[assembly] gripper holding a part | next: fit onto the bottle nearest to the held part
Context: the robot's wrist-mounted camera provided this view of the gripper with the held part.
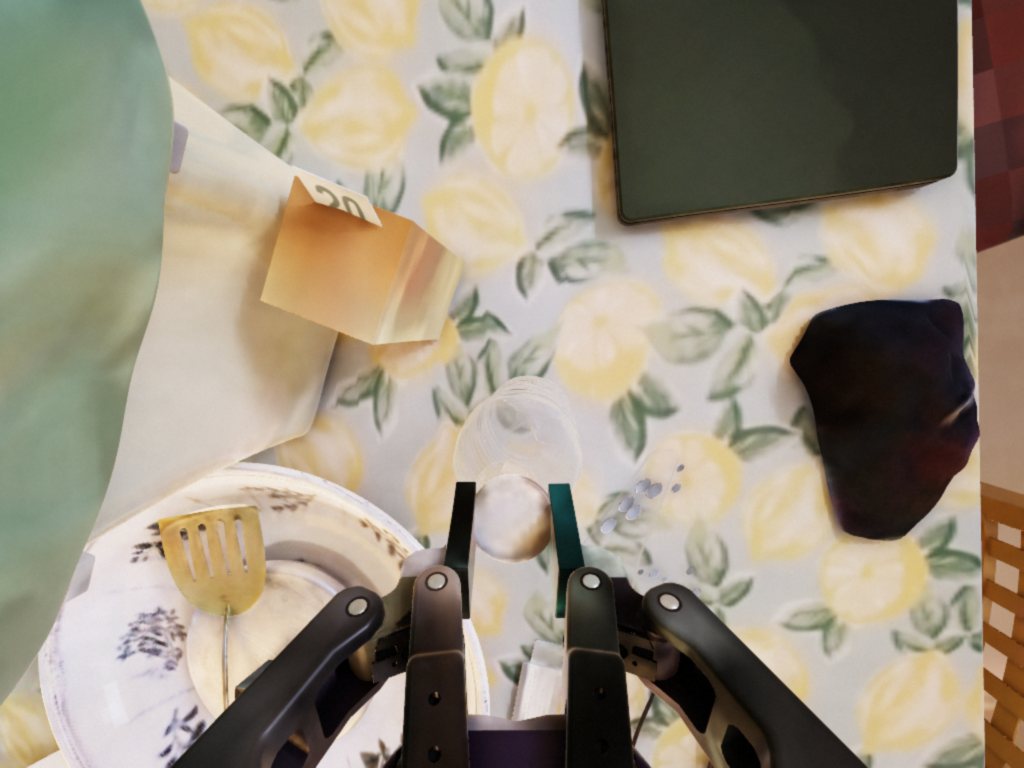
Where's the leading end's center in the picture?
(511, 514)
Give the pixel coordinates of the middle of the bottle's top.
(503, 500)
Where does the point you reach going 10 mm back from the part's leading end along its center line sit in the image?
(512, 517)
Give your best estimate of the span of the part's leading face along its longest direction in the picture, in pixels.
82
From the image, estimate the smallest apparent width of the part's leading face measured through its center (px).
79
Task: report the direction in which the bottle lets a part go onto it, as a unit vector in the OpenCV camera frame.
[0.09, -0.11, 0.99]
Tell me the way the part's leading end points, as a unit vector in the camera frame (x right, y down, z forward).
[-0.01, 0.15, 0.99]
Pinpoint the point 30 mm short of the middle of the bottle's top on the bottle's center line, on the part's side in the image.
(492, 535)
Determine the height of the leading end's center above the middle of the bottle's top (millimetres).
5.8
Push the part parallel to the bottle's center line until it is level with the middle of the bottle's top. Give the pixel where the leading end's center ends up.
(513, 508)
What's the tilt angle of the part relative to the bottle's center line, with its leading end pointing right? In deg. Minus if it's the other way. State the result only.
-2
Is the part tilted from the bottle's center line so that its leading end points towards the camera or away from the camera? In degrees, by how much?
16° away
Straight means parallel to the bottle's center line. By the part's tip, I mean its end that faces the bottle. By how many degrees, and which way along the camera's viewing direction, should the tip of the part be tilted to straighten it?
16° toward the camera
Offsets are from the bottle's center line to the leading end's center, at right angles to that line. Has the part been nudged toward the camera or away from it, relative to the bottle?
Away from it
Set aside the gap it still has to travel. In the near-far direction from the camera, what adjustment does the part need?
Move it nearer the camera.
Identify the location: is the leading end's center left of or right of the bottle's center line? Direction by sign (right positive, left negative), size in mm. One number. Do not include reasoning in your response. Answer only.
4.3
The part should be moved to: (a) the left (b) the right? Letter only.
a
